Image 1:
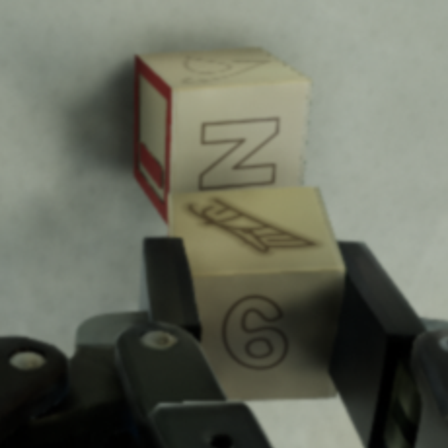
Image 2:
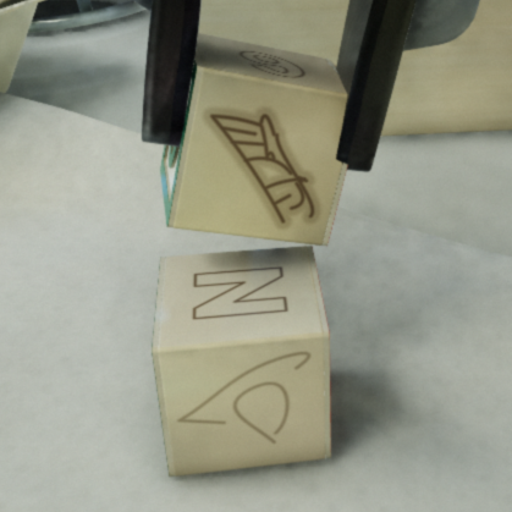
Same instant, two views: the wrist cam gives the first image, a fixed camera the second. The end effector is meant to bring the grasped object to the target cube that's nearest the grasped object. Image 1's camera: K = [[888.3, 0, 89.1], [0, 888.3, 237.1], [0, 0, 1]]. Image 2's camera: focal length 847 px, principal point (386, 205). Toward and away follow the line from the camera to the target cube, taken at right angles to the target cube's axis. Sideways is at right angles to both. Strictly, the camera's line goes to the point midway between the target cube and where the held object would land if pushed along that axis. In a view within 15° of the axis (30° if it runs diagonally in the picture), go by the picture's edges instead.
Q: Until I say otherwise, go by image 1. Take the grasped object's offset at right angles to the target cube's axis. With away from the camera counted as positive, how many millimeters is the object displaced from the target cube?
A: 13.3 mm
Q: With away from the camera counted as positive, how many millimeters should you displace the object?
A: -13.3 mm
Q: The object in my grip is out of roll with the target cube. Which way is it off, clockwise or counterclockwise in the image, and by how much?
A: Counterclockwise, by 5°.
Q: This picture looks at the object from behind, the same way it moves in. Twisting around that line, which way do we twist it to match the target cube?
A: Clockwise.
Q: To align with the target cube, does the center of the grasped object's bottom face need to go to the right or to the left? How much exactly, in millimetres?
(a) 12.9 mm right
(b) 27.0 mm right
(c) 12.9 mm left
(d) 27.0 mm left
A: a
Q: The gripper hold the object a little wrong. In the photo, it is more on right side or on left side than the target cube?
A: Left side
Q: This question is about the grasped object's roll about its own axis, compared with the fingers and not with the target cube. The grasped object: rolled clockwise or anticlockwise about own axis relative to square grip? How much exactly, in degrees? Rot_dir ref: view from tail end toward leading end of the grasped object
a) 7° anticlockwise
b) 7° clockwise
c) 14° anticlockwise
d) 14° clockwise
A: a
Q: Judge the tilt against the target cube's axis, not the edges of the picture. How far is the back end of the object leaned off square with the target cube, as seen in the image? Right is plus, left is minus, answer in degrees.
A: -15°
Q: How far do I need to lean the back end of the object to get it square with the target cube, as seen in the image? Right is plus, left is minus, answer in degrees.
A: 15°
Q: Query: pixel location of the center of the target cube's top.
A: (239, 154)
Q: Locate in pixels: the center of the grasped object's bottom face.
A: (241, 251)
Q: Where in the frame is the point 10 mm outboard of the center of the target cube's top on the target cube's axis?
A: (256, 171)
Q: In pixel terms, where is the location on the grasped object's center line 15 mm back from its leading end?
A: (248, 293)
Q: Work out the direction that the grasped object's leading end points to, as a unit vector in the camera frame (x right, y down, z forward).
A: [0.05, -0.53, 0.85]
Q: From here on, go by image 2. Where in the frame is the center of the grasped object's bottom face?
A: (239, 206)
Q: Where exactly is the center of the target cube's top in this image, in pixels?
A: (239, 291)
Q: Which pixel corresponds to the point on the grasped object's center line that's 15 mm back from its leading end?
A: (254, 135)
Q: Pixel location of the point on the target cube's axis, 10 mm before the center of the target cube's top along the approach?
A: (236, 245)
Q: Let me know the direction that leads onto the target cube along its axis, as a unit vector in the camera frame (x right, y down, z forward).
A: [-0.02, 0.88, 0.48]
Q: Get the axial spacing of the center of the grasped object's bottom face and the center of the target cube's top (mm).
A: 7.5 mm
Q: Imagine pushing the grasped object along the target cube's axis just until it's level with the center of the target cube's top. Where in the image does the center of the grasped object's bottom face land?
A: (241, 239)
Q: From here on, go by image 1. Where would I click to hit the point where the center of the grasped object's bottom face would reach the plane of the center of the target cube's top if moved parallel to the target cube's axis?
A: (229, 235)
